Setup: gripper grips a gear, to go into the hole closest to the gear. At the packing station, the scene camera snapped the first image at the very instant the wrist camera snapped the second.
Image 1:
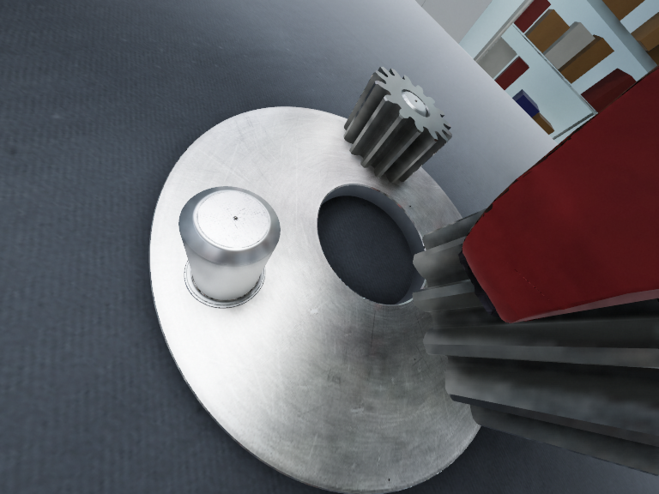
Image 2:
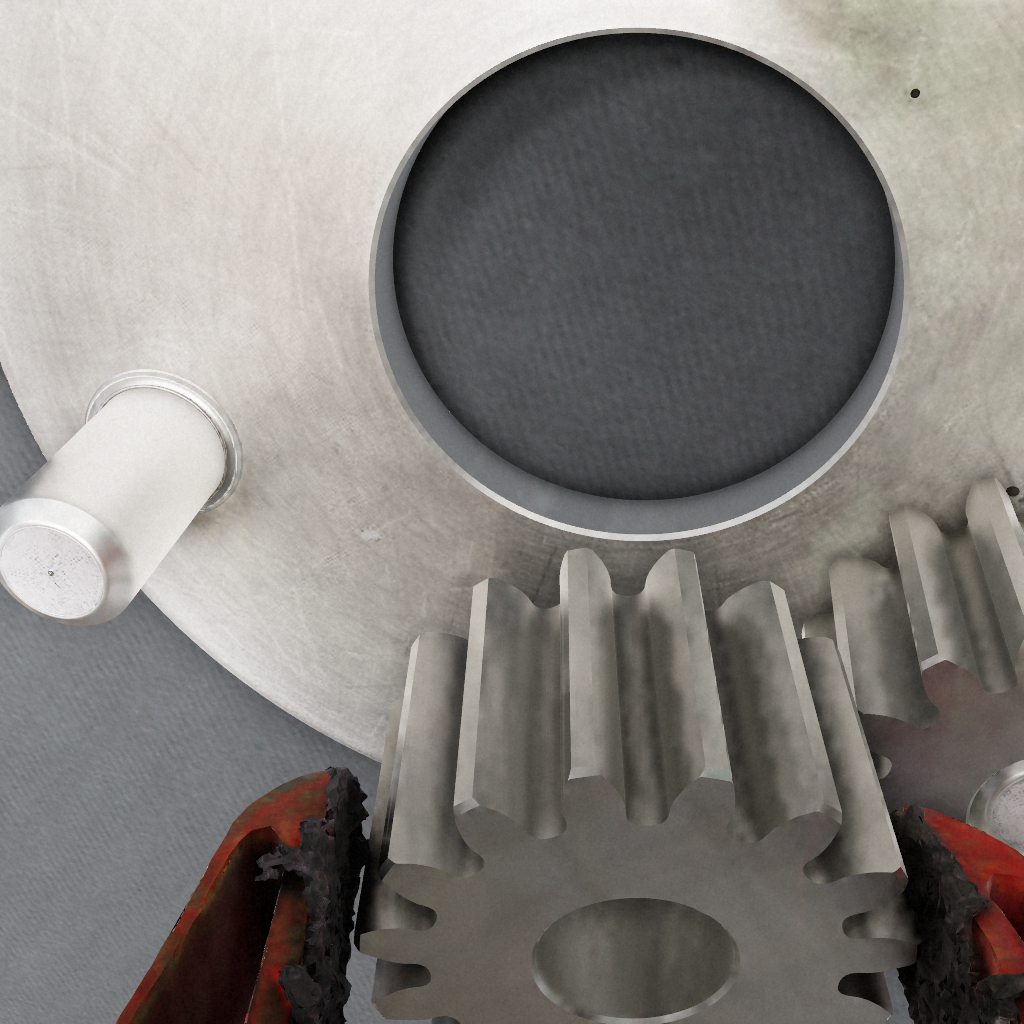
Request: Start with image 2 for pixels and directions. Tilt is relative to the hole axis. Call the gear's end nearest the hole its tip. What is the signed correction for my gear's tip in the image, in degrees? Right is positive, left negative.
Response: 8°

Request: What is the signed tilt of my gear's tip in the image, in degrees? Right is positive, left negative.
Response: -8°

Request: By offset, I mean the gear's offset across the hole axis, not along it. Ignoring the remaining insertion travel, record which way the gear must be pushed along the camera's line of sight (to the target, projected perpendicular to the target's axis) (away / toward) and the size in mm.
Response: Toward, 31.2 mm

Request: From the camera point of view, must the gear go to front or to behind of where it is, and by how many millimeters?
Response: To front, 31.2 mm

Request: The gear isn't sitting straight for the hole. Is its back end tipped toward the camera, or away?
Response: Away

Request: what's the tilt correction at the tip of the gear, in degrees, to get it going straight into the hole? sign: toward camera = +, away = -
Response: -2°
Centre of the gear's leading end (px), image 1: (469, 312)
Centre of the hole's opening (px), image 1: (378, 237)
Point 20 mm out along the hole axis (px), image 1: (418, 209)
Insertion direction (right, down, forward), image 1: [-0.43, 0.41, 0.80]
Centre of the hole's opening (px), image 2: (629, 313)
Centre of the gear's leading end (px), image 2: (619, 727)
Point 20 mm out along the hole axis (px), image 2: (610, 403)
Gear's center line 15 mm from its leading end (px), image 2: (627, 857)
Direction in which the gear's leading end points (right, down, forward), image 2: [0.03, -0.56, 0.83]
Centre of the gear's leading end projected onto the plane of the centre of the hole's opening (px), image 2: (637, 585)
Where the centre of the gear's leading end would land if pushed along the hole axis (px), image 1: (399, 323)
